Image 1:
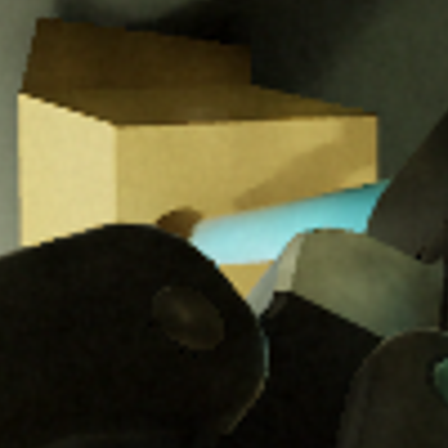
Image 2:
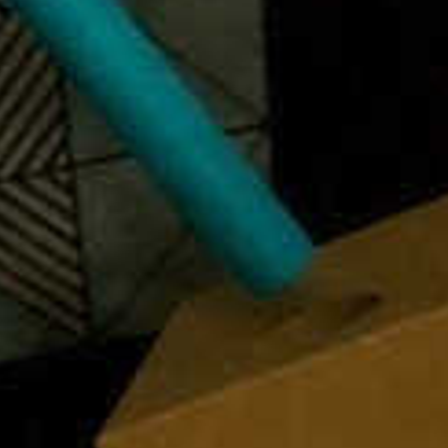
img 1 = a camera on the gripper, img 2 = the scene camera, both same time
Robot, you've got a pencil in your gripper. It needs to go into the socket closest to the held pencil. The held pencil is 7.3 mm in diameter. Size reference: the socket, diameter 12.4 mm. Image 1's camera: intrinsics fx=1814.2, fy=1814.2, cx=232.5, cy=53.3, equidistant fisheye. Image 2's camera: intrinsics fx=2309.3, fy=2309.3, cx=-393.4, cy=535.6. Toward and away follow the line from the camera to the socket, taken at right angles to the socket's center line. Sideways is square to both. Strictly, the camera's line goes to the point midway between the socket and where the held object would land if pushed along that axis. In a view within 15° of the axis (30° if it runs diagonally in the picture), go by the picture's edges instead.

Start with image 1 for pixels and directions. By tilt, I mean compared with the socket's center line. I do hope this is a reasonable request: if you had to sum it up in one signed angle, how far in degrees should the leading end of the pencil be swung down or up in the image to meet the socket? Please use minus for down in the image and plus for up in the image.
+6°

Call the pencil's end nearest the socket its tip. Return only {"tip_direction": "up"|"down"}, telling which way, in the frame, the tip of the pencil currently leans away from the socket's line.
{"tip_direction": "down"}

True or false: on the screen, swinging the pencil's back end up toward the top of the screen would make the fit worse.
True

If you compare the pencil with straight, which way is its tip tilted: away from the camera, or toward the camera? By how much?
Away from the camera, 13 degrees

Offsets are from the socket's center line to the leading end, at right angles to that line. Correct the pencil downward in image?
Yes

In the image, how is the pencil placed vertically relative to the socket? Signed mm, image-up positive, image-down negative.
+2.6 mm

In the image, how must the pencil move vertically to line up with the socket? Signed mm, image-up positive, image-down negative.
-2.6 mm

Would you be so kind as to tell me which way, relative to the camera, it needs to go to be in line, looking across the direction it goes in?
Toward the camera

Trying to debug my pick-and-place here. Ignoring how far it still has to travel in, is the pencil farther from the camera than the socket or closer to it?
Farther
